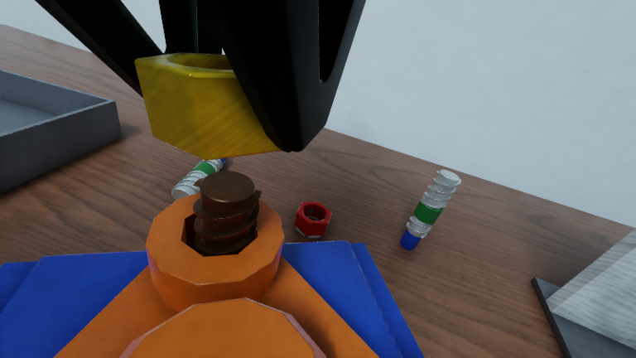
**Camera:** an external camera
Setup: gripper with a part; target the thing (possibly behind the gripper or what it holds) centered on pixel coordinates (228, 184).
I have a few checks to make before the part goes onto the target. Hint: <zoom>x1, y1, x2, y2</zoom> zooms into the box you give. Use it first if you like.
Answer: <zoom>110, 0, 360, 250</zoom>
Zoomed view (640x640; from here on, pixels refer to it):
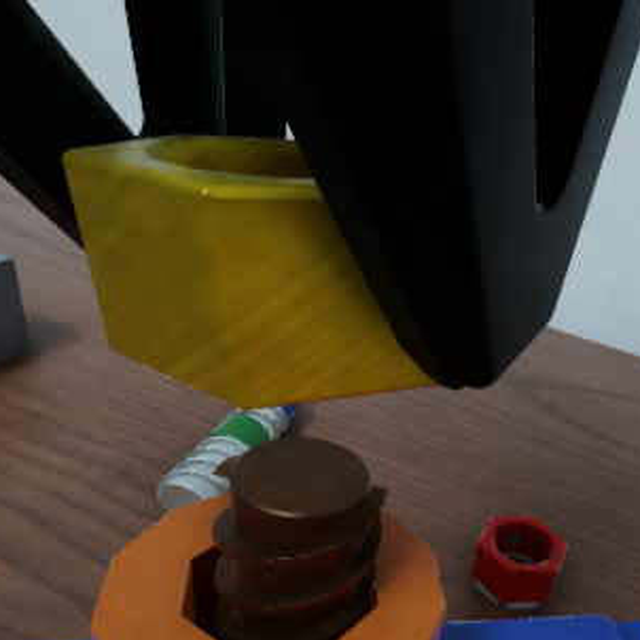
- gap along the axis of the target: 20.4 mm
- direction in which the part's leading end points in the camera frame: [-0.09, 0.86, 0.50]
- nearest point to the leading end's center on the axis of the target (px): [311, 314]
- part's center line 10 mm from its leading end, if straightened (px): [321, 234]
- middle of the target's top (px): [303, 472]

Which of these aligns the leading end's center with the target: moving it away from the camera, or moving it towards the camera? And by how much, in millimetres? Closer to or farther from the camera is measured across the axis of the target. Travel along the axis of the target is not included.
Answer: 5.5 mm away

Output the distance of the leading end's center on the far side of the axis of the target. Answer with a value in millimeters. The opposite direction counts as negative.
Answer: -5.5
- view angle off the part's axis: 70 deg

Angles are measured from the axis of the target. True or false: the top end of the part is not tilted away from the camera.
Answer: False

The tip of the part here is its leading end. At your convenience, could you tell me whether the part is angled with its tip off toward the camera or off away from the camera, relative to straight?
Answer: Toward
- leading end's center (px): [315, 337]

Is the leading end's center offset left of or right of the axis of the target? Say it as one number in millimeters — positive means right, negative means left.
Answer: 0.4
